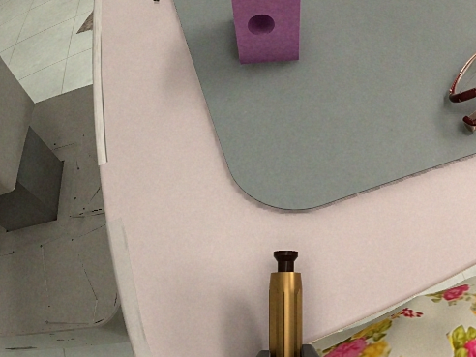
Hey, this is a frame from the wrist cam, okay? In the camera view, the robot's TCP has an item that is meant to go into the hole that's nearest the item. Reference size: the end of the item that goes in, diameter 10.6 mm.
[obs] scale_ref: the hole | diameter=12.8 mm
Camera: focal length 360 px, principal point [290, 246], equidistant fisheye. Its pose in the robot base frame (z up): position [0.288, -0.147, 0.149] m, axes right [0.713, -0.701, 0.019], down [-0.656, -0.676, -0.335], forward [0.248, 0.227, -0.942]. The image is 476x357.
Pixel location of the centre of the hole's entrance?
[261, 25]
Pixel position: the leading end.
[285, 251]
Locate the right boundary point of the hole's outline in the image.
[274, 24]
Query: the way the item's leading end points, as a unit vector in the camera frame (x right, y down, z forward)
[0.00, -0.99, 0.14]
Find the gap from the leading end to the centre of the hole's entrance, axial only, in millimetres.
110.3 mm
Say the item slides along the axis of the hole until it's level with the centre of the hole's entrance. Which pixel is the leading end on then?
[266, 33]
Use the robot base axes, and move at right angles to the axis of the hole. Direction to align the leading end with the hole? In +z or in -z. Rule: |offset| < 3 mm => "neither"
+z
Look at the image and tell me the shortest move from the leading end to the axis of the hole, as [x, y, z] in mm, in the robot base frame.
[-2.0, 1.6, 5.3]
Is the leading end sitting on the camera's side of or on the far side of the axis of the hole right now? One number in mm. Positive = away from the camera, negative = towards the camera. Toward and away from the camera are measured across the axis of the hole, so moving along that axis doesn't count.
5.4
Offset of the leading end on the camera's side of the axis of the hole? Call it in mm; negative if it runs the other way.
-5.4
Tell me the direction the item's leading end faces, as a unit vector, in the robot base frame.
[0.68, 0.70, 0.20]
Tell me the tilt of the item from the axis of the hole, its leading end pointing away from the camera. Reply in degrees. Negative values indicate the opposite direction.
-12
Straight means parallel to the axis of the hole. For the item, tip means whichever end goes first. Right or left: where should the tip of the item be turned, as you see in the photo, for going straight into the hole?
left
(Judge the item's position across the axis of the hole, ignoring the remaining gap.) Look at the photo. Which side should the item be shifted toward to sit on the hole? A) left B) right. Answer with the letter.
A
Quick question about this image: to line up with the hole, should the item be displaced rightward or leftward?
It should be displaced leftward.
